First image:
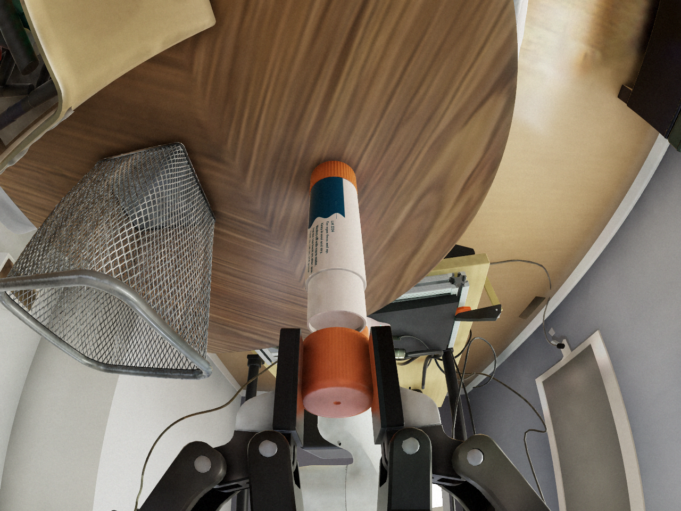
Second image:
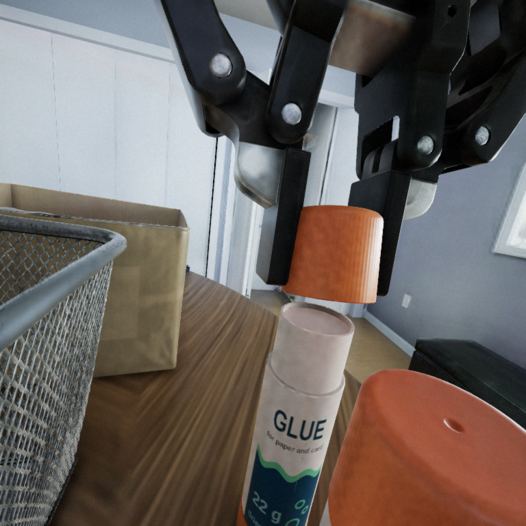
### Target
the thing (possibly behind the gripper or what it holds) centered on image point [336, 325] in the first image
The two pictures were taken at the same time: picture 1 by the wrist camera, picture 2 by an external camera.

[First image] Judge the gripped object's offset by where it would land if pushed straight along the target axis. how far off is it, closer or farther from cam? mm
farther, 3 mm

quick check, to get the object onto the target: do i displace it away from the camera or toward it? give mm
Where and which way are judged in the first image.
toward the camera, 3 mm

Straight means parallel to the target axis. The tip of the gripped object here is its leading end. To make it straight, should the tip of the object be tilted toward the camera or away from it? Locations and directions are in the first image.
The tip should be tilted 14° toward the camera.
